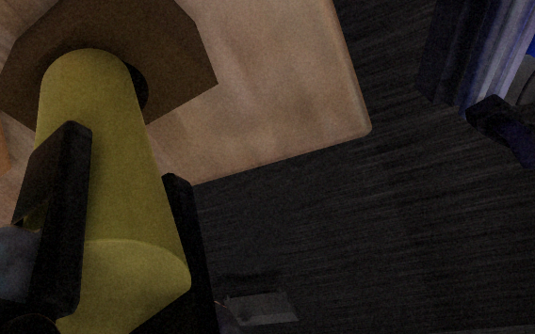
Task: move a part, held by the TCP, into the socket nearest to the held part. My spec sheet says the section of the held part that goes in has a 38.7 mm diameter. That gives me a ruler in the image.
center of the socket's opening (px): (102, 94)
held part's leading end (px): (86, 88)
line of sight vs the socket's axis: 44.5°
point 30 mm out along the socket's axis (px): (99, 151)
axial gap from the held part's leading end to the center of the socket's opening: 5.3 mm
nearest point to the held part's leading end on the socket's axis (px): (101, 102)
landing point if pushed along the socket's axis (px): (87, 79)
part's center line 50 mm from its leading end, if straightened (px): (73, 206)

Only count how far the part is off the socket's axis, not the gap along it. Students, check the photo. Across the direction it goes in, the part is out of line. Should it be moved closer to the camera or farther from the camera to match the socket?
Farther

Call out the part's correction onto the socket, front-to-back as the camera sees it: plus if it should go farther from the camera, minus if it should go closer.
+8.0 mm

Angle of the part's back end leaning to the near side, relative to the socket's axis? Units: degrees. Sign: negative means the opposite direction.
8.8

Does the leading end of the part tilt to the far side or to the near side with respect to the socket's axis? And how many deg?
far side, 8.8°

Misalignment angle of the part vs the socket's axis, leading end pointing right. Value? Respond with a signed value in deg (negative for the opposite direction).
-6.5
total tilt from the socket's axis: 10.9°
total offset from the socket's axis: 10.7 mm
